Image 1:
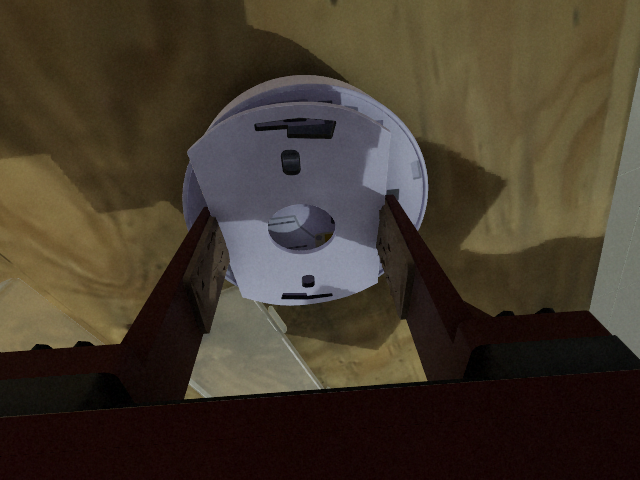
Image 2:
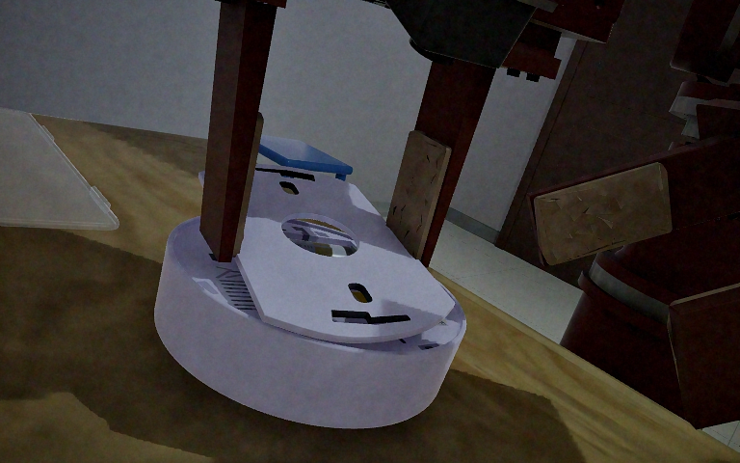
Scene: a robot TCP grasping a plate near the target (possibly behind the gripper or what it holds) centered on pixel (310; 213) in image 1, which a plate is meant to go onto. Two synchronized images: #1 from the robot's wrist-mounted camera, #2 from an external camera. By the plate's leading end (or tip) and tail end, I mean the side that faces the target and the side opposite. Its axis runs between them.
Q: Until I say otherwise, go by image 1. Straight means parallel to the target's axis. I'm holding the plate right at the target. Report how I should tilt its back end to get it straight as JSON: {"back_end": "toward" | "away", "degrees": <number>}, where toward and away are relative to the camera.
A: {"back_end": "toward", "degrees": 10}

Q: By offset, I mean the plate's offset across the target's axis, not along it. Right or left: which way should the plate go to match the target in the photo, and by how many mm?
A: Right, 4.7 mm

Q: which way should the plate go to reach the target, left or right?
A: right

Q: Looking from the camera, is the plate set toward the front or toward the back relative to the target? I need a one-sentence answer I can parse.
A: It is set toward the front.

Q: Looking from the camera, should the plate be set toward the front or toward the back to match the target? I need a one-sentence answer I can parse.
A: It should be set toward the back.

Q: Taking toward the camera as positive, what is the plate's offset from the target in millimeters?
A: 1.3 mm

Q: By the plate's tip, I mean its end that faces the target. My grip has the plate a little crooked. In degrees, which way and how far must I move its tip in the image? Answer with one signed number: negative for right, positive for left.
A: 5°
